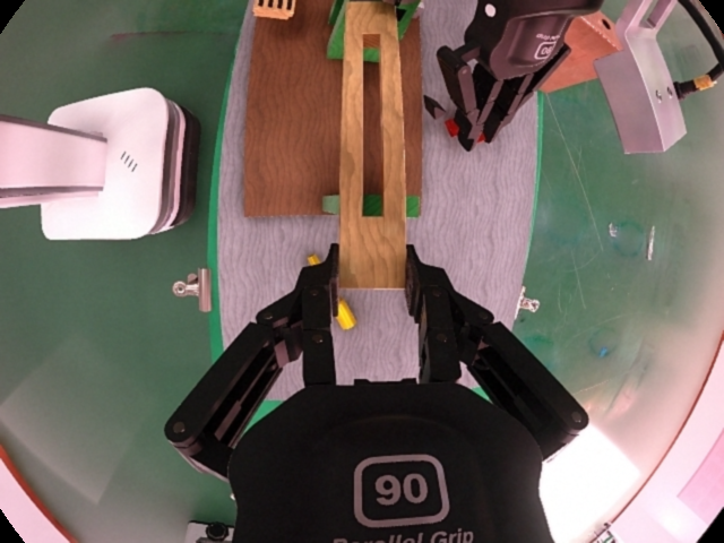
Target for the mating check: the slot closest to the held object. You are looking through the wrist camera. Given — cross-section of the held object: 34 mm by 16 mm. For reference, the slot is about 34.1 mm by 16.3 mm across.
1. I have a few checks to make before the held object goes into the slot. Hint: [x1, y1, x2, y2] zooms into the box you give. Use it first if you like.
[290, 0, 480, 190]
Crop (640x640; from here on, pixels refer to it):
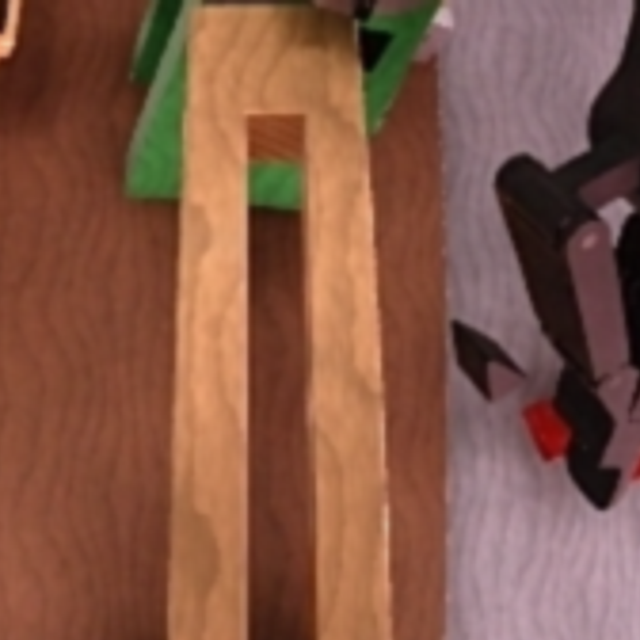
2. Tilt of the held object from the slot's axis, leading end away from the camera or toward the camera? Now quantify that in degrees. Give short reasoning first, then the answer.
Leading end at [272, 28]
50 mm back along its center line: [275, 186]
If it were straight, that would be at [270, 215]
The difference has a component of 23.7 px toward the camera
At about 2.16 px/mm, that's 23.7 / 2.16 = 11.0 mm
Its tail end leans asin(11.0 / 50) = 13° that way, so its leading end points away from the camera
Answer: away, 13°
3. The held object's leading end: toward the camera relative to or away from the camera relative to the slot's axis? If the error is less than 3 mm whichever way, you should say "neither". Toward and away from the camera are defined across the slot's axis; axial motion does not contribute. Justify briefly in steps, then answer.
Leading end at [272, 28], slot at [305, 41]
Gap along the axis ≈ 2.1 mm
Pushed straight in, it lands at [272, 21]
Its miss has a component of 19.1 px toward the camera
Scale that way ≈ 2.44 px/mm
Offset = 19.1 / 2.44 = 7.8 mm
Answer: toward
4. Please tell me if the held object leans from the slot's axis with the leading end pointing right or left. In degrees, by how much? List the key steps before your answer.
Leading end at [272, 28]
50 mm back along its center line: [275, 186]
If it were straight, that would be at [270, 215]
The difference has a component of 5.2 px right
At about 5.17 px/mm, that's 5.2 / 5.17 = 1.0 mm
Its tail end leans asin(1.0 / 50) = 1° that way, so its leading end points left
Answer: left, 1°
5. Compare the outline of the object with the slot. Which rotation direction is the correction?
Clockwise
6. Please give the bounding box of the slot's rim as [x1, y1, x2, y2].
[220, 11, 393, 71]
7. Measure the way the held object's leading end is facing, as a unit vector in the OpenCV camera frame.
[0.00, -1.00, -0.02]
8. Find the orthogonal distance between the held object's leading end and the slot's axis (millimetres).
10.6 mm
